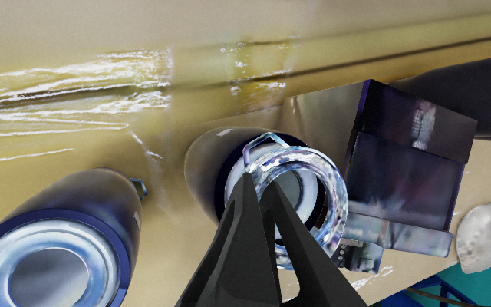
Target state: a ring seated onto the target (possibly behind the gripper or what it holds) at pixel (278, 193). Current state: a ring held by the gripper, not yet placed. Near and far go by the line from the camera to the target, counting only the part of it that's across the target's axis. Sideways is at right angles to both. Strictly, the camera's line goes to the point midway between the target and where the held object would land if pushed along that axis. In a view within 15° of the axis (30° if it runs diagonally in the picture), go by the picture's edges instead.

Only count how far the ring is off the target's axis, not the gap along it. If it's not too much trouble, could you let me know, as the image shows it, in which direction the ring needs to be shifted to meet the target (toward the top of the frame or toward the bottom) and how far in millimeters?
Toward the top of the frame, 2.6 mm
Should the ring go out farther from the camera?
No
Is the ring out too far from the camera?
Yes
